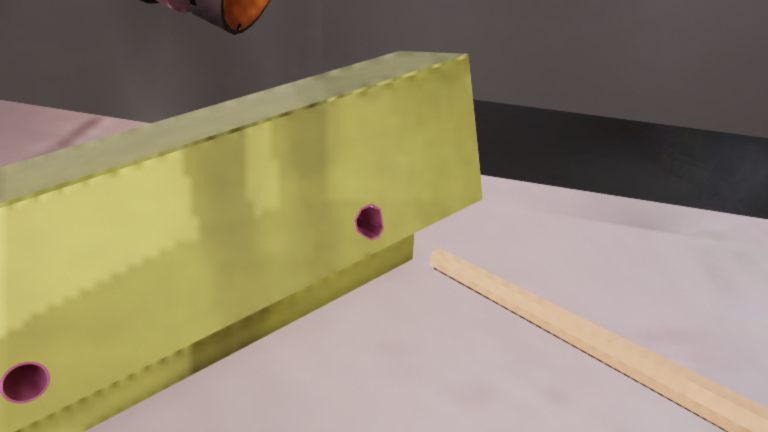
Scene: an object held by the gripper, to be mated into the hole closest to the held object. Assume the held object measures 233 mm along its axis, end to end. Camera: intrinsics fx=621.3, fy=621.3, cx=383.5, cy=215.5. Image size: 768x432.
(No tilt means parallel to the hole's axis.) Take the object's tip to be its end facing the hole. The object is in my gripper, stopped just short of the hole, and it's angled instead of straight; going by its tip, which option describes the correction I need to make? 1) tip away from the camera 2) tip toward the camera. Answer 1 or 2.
1
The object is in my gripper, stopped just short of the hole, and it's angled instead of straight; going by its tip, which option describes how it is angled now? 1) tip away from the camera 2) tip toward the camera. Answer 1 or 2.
2
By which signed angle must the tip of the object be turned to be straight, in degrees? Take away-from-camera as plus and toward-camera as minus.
+2°
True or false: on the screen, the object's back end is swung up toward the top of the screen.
False
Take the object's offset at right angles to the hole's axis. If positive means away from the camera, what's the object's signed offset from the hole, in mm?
+4.7 mm
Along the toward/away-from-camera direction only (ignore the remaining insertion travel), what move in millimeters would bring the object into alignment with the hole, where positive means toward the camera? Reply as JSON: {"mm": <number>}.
{"mm": 4.7}
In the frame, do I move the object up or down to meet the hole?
up
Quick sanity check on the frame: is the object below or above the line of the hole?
Below
